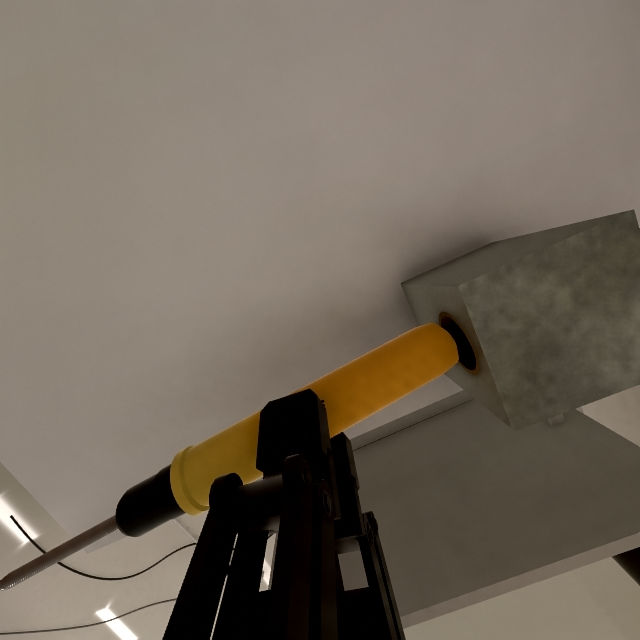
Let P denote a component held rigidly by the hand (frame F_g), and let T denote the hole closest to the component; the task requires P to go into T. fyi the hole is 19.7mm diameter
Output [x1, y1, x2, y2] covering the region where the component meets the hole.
[310, 230, 540, 460]
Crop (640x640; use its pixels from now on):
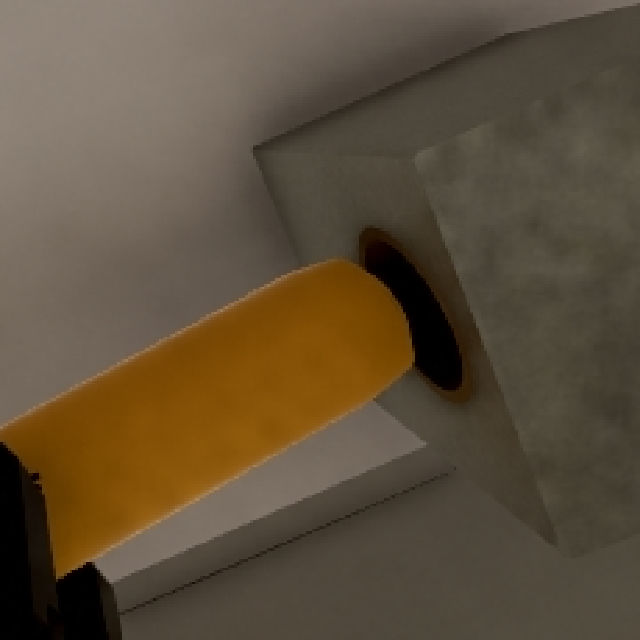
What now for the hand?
Swing the component's back end 6° up in the image and 6° farther from the camera, pivoting on its leading end. Shift the component 2.2 mm down in the image and 2.2 mm closer to the camera. Then slide it straight in.
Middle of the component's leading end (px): (380, 306)
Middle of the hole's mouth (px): (409, 314)
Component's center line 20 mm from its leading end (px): (241, 382)
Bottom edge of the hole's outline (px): (452, 391)
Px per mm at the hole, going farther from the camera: 2.8
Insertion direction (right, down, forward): [0.91, -0.40, -0.09]
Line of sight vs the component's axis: 67°
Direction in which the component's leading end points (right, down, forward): [0.88, -0.47, 0.04]
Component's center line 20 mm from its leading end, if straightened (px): (231, 368)
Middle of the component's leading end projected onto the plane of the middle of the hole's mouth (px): (395, 300)
